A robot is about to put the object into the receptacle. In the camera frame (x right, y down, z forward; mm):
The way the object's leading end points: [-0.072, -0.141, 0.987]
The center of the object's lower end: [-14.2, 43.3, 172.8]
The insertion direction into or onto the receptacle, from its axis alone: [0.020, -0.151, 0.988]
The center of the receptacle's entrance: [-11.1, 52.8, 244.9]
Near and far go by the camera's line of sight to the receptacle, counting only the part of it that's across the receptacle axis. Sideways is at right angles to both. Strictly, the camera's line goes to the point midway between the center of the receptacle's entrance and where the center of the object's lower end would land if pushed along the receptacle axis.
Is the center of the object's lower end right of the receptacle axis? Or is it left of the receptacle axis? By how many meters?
0.006 m left

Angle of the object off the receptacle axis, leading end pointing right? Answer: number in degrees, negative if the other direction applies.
-5.1

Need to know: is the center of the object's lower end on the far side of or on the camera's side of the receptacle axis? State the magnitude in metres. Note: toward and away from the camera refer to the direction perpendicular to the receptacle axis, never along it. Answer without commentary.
0.019 m to the camera's side

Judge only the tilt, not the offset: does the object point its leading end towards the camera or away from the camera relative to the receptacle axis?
Away
